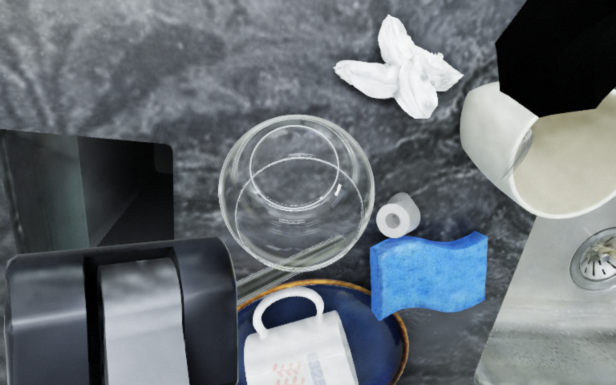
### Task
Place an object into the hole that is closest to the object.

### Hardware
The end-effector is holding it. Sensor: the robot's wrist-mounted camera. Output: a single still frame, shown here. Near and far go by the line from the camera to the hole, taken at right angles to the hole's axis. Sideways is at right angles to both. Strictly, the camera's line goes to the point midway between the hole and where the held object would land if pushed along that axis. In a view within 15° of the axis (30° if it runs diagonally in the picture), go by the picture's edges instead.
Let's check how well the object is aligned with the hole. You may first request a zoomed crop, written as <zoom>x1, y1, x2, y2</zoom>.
<zoom>290, 180, 420, 310</zoom>
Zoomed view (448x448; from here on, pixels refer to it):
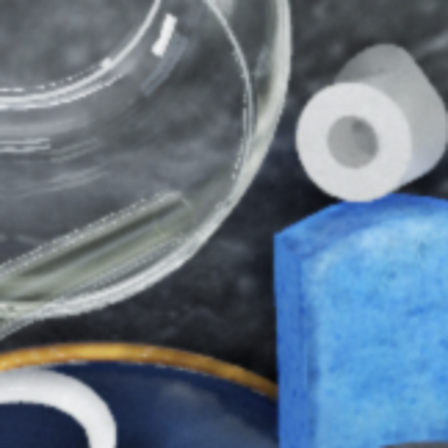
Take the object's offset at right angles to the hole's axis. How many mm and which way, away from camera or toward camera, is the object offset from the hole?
1.8 mm away from the camera.
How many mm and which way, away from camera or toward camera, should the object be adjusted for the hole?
1.8 mm toward the camera.
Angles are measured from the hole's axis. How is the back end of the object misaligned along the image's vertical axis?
Tilted down
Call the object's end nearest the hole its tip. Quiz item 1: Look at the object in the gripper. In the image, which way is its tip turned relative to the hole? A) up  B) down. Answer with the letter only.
A
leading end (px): [174, 215]
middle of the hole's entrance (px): [352, 142]
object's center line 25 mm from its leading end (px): [112, 246]
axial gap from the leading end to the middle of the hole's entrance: 94.4 mm
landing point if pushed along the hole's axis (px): [346, 144]
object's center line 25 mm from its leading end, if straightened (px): [111, 241]
